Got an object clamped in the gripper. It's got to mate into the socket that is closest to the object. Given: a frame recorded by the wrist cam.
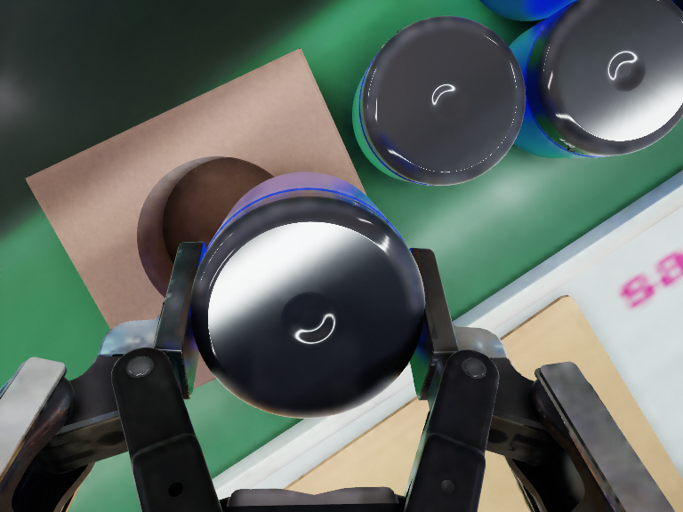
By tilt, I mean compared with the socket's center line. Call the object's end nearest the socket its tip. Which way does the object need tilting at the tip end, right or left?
Right
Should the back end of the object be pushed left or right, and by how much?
Left, 2°
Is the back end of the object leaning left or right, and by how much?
Right, 2°
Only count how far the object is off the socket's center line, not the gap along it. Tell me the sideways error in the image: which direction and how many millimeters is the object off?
Right, 30.7 mm
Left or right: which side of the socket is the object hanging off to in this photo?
right
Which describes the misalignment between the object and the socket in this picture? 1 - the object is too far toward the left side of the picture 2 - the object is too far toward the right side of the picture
2
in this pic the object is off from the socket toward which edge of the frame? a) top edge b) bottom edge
b
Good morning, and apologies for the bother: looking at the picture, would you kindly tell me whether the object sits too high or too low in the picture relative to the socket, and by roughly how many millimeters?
Too low, by 4.5 mm
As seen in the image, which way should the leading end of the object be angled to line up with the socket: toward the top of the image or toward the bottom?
bottom
